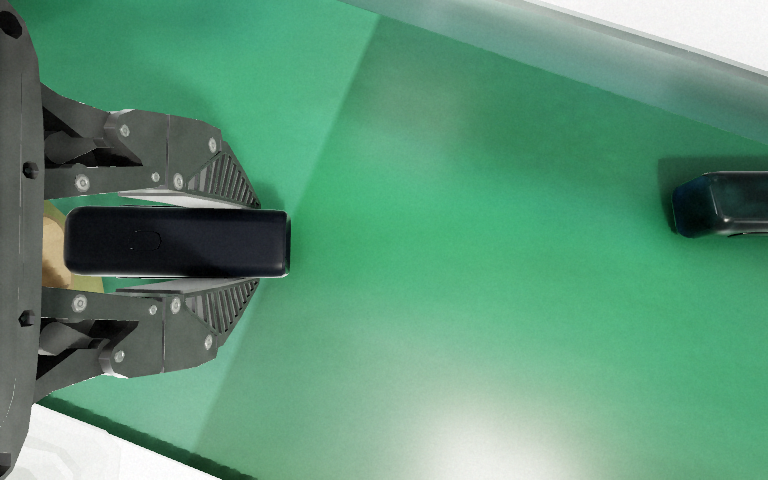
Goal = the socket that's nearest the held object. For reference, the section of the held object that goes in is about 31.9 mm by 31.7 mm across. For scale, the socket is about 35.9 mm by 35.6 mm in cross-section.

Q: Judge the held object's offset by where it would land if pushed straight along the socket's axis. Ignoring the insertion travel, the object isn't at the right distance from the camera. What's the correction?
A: Bring it closer to the camera.
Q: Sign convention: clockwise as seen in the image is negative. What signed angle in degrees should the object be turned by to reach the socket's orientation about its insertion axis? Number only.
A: -9
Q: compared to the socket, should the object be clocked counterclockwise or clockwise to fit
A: clockwise
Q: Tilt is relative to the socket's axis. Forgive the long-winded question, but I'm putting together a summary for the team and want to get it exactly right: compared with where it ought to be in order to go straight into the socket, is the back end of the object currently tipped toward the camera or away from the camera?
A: Toward
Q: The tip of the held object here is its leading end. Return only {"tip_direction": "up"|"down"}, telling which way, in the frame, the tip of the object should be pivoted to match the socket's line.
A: {"tip_direction": "down"}
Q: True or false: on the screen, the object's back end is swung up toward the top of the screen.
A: False
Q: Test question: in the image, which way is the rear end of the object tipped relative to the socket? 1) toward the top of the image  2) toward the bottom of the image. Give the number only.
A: 2
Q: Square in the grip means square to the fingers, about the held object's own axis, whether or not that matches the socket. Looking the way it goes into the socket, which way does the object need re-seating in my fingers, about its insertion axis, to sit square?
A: Counterclockwise
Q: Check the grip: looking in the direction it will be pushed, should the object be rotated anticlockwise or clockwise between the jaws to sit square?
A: It should be rotated anticlockwise between the jaws.
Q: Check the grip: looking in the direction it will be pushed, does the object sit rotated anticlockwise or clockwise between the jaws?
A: It sits rotated clockwise between the jaws.
